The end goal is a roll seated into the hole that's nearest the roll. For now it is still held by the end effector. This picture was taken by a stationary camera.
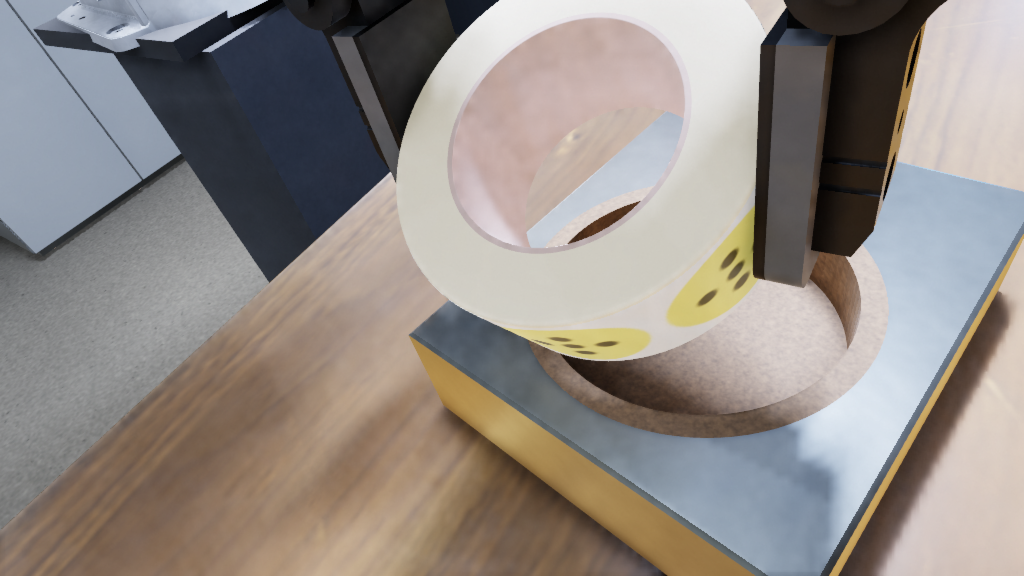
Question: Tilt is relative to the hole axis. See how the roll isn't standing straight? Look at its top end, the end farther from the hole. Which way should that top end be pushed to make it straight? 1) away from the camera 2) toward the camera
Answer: 1
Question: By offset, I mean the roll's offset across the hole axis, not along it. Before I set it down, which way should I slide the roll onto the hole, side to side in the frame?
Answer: Right
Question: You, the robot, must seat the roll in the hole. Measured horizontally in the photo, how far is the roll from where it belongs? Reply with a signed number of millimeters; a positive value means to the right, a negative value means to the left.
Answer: -14.1 mm
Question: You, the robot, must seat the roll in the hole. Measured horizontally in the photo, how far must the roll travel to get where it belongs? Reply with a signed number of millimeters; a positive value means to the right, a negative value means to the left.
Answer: +14.1 mm
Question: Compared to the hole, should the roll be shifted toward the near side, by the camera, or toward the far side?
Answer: Toward the far side, 4.6 mm.
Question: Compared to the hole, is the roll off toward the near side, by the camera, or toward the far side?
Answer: Toward the near side, 4.6 mm.
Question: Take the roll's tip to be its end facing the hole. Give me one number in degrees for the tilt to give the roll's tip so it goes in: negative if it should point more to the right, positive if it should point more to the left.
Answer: +14°
